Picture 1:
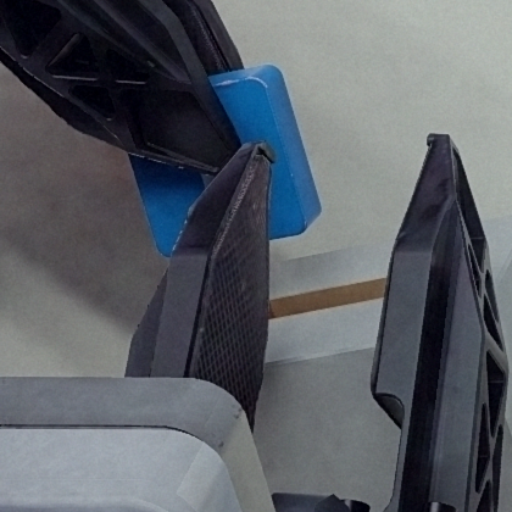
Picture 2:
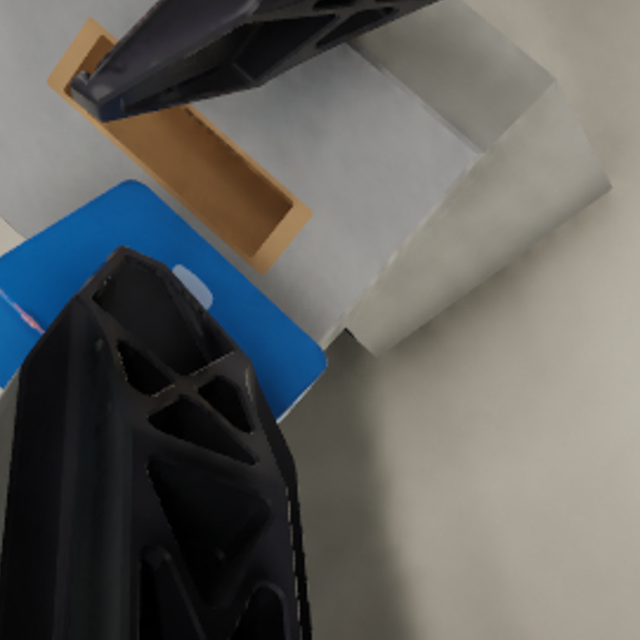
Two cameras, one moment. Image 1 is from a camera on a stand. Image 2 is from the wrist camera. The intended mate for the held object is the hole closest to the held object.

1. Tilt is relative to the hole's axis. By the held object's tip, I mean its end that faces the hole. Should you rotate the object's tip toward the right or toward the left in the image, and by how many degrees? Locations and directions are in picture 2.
Toward the left, 3.5°

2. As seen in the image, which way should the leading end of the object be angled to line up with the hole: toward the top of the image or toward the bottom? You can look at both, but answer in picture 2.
bottom

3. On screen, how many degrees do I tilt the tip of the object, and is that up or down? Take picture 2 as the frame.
2.6°, down

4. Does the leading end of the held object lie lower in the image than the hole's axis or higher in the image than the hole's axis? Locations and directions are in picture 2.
Lower

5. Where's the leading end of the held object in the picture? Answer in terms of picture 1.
(242, 239)

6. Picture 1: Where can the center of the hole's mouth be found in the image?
(337, 296)

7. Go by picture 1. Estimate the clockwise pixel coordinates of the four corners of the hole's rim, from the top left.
(269, 300), (423, 270), (409, 292), (252, 322)

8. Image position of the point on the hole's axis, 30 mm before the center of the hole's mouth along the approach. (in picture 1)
(287, 154)

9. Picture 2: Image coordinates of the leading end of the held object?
(213, 289)

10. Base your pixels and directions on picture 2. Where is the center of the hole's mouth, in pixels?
(176, 145)

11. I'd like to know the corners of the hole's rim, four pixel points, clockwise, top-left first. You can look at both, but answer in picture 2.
(101, 33), (295, 203), (251, 259), (62, 90)

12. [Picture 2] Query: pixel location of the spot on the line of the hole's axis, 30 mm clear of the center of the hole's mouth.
(60, 214)

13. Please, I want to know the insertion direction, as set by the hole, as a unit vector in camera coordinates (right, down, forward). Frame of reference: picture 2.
[0.37, -0.21, 0.91]

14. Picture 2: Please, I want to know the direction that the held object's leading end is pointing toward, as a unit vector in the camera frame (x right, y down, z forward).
[0.42, -0.24, 0.87]

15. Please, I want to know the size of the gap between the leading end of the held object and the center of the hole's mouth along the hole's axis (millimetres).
14.0

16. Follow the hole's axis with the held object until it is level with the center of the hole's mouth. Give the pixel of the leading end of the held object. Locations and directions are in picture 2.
(258, 252)

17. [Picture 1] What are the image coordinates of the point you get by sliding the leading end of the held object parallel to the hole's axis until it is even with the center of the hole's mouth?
(265, 303)
